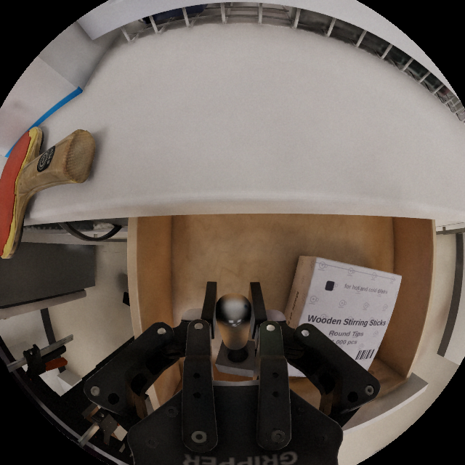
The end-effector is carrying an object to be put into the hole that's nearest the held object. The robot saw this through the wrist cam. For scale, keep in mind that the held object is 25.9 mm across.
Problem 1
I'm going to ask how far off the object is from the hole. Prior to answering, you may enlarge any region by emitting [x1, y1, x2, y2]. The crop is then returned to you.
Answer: [170, 260, 290, 380]
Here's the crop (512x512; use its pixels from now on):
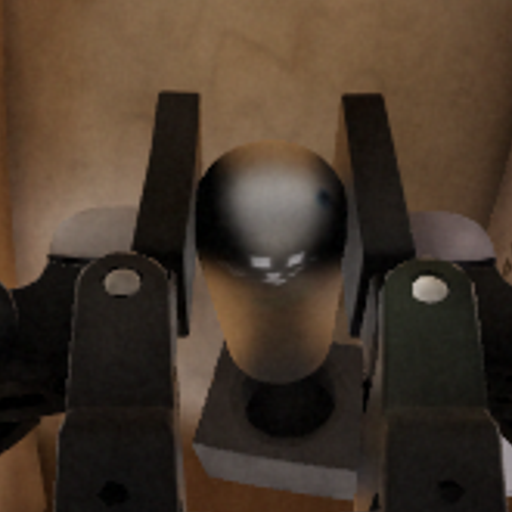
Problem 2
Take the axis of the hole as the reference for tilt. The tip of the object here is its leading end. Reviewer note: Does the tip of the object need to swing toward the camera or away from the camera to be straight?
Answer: The tip needs to swing 12° toward the camera.
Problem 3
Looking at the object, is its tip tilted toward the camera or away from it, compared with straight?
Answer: away
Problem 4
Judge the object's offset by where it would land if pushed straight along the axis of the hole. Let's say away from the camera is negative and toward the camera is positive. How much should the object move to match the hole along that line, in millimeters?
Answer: +4.1 mm
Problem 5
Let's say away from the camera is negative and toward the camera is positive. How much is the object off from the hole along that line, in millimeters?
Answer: -4.1 mm
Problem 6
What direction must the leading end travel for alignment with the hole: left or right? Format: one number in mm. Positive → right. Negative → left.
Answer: 0.2
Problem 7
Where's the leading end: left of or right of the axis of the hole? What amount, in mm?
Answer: left, 0.2 mm
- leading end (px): (279, 336)
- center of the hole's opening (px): (288, 395)
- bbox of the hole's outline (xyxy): [240, 355, 336, 438]
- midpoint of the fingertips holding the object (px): (269, 139)
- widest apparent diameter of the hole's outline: 96 px
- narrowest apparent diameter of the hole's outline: 83 px
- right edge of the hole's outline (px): (335, 388)
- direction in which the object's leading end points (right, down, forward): [0.03, 0.74, 0.67]
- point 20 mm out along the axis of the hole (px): (284, 368)
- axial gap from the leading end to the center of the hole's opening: 31.7 mm
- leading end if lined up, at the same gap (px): (281, 350)
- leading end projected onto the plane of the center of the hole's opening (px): (285, 383)
